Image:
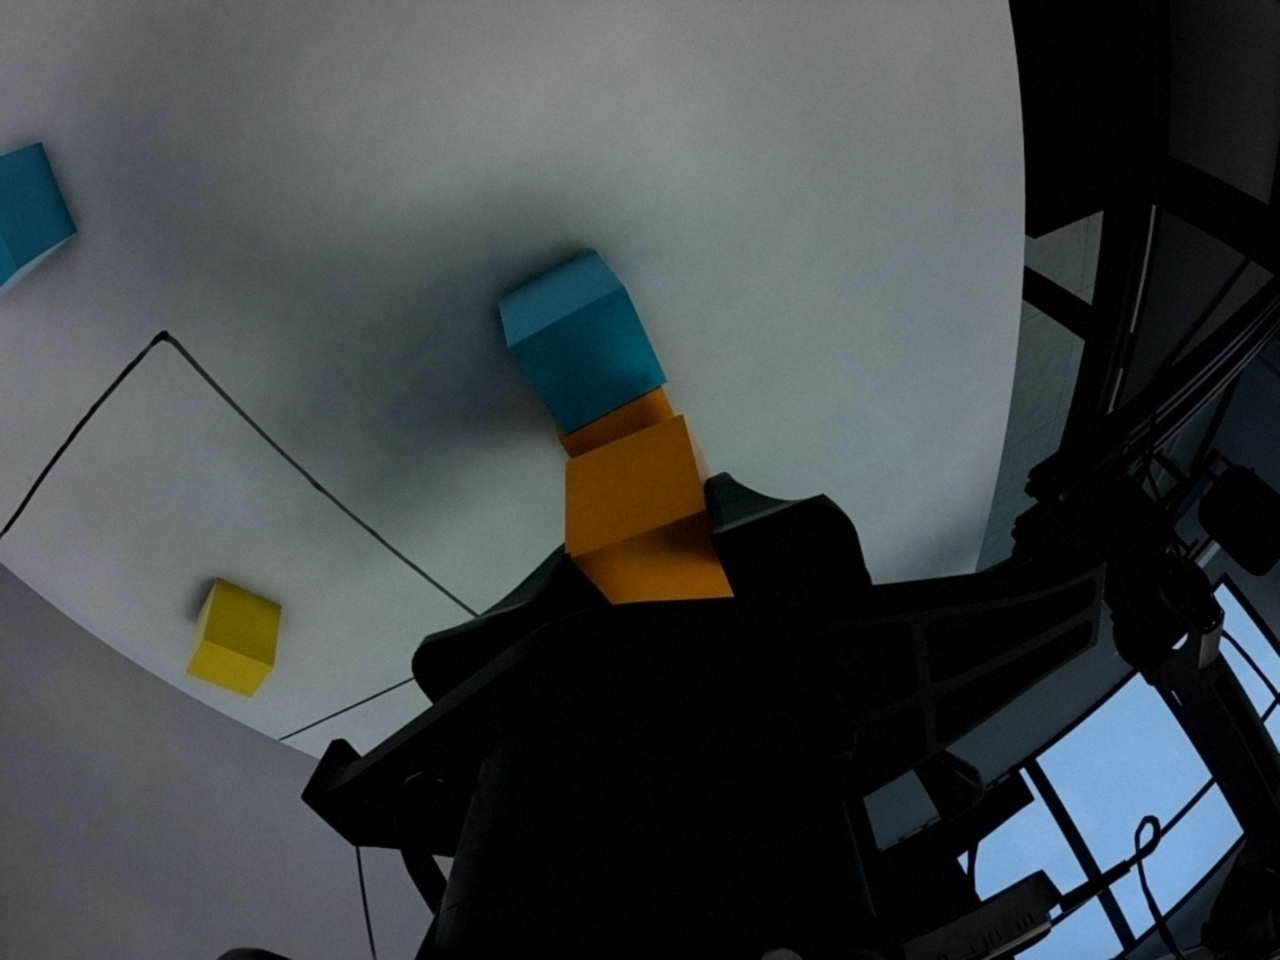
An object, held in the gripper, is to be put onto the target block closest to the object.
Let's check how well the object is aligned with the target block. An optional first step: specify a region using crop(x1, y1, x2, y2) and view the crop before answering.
crop(420, 310, 820, 710)
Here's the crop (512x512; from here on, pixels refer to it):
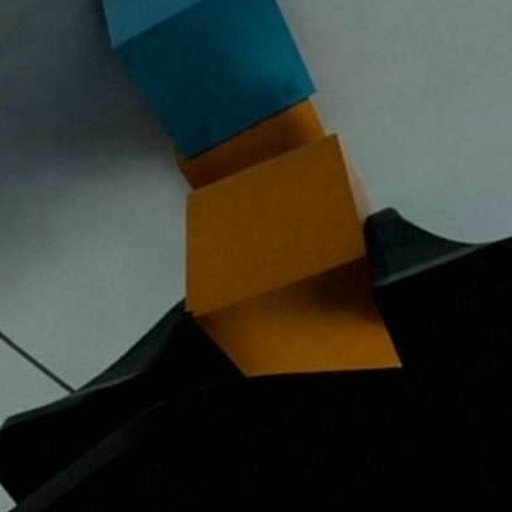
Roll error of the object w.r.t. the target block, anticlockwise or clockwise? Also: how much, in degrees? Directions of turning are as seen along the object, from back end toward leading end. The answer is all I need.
Anticlockwise, 2.4°
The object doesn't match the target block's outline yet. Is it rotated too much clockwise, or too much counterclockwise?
It's rotated too much counterclockwise.
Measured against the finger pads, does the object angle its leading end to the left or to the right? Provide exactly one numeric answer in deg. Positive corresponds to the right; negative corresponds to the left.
+1.9
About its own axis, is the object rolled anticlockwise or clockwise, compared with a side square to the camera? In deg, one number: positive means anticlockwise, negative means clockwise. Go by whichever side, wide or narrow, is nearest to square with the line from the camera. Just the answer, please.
+17.1
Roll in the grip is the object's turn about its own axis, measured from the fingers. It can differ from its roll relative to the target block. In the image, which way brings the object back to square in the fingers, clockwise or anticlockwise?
clockwise
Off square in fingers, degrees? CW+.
-2.1°
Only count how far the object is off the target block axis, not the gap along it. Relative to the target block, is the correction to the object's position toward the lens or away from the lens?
Away from the lens
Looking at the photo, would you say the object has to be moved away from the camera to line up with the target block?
Yes
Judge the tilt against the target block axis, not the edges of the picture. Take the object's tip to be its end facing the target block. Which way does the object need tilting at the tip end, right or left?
Left
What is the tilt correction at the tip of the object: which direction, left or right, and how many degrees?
Left, 11.5°
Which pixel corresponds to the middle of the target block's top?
(270, 181)
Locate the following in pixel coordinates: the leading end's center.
(292, 217)
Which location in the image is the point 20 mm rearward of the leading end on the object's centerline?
(300, 274)
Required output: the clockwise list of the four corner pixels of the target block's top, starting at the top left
(176, 166), (309, 96), (353, 194), (236, 255)
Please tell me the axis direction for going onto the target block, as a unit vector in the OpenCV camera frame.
[-0.29, -0.63, 0.72]
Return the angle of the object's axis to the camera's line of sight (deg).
43.5°
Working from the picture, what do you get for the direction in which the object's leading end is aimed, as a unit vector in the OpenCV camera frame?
[-0.09, -0.68, 0.73]
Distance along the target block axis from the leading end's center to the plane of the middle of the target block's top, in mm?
23.6 mm
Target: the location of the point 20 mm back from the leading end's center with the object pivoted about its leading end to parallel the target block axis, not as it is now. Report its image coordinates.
(317, 270)
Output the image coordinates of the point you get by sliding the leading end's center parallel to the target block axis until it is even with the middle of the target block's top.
(266, 163)
